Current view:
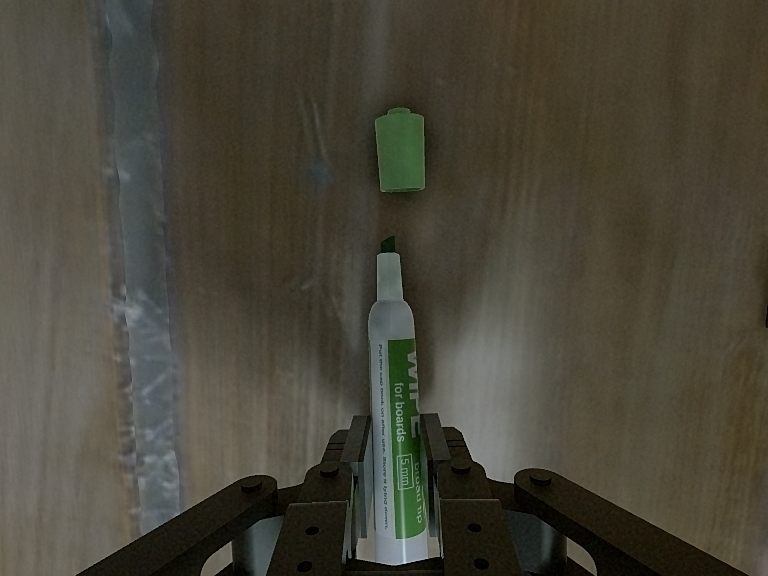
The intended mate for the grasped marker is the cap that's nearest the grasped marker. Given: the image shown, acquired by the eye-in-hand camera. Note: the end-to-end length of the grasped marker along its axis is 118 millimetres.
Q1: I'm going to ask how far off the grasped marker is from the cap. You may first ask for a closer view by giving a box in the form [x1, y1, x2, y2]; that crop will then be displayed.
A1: [320, 170, 480, 330]
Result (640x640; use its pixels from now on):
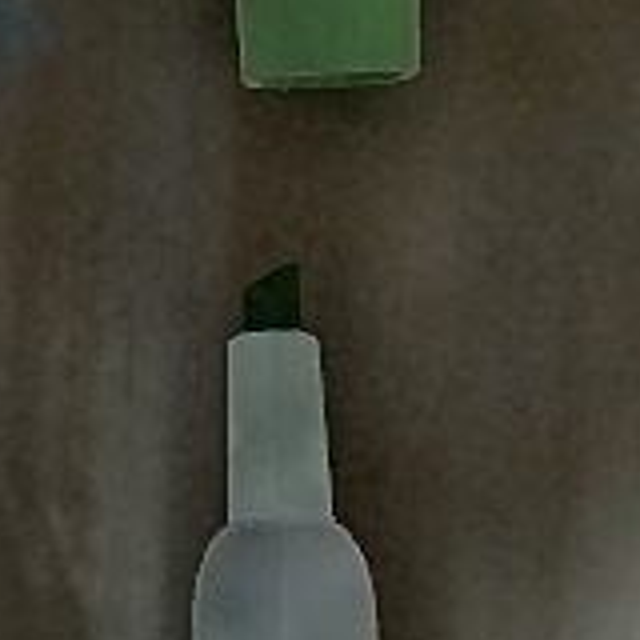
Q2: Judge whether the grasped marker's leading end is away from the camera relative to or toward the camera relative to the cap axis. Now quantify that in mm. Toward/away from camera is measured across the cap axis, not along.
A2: Hard to tell from this view: probably between 5.0 mm toward and 12.0 mm away. I'd look again from closer, or from another side.
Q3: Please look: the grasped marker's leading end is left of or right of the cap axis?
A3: Left
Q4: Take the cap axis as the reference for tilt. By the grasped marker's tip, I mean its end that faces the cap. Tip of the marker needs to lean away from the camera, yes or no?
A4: No
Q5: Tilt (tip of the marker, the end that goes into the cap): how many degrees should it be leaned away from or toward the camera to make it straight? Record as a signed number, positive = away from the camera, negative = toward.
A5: -11°
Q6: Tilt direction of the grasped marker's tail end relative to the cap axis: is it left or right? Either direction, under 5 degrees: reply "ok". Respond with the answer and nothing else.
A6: ok
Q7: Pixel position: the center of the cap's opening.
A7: (330, 79)
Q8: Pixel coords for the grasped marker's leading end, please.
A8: (279, 262)
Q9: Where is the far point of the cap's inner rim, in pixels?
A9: (329, 86)
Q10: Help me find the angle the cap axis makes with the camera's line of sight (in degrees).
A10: 85 degrees
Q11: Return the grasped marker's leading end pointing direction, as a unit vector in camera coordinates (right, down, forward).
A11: [-0.04, -1.00, 0.06]
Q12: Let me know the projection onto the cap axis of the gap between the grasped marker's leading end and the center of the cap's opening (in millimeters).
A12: 15.8 mm
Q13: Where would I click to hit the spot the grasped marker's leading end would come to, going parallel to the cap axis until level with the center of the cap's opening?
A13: (269, 81)
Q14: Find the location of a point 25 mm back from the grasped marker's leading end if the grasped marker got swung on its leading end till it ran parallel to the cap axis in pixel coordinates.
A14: (294, 539)
